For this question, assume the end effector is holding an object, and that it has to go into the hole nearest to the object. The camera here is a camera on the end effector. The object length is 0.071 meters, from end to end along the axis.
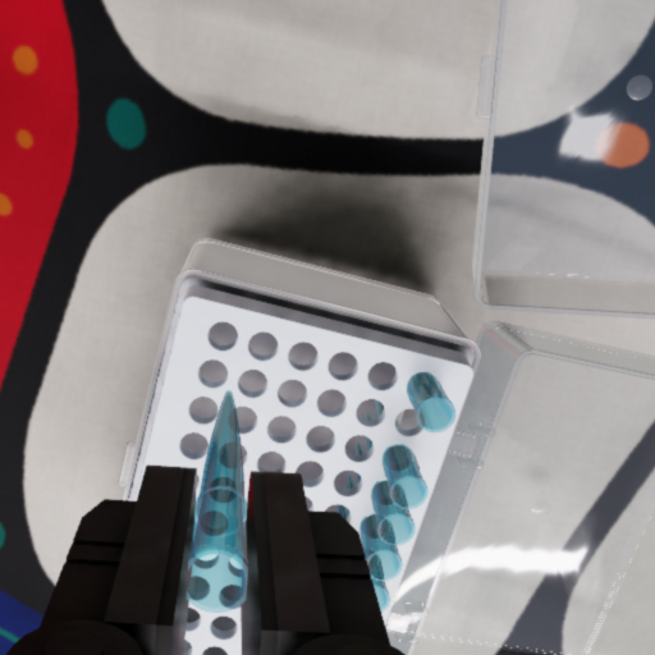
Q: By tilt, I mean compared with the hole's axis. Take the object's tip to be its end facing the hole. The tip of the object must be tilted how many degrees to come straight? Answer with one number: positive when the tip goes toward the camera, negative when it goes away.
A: +2.5°
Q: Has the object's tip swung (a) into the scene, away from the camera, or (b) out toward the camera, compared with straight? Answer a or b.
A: a
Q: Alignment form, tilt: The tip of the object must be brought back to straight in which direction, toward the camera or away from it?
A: The tip must be brought back 2.5° toward the camera.
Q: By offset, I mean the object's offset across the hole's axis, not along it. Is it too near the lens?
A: Yes
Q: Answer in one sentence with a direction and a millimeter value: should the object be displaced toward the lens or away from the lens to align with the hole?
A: It should be displaced 1.7 mm away from the lens.
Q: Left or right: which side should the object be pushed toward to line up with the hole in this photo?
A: left
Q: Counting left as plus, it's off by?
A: -3.0 mm
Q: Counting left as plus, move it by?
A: 3.0 mm
